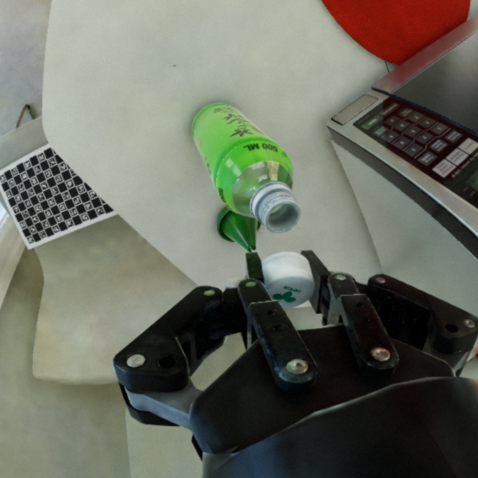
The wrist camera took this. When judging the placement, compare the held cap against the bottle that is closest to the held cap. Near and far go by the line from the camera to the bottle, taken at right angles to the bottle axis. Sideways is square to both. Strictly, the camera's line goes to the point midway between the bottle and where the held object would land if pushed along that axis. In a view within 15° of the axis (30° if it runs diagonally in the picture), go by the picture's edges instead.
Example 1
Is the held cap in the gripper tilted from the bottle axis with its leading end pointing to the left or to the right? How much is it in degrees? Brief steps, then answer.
Leading end at [283, 269]
10 mm back along its center line: [285, 283]
If it were straight, that would be at [289, 282]
The difference has a component of 4.1 px to the left
At about 1.87 px/mm, that's 4.1 / 1.87 = 2.2 mm
Its tail end leans asin(2.2 / 10) = 13° that way, so its leading end points to the right
Answer: right, 13 degrees
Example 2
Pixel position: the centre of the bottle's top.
[283, 218]
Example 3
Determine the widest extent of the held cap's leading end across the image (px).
53 px
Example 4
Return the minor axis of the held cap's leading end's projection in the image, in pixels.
35 px
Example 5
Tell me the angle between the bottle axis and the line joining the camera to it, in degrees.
42 degrees
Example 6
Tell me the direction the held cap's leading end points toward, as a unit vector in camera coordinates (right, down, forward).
[0.01, -0.64, 0.76]
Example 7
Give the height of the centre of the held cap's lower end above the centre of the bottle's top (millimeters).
37.0 mm
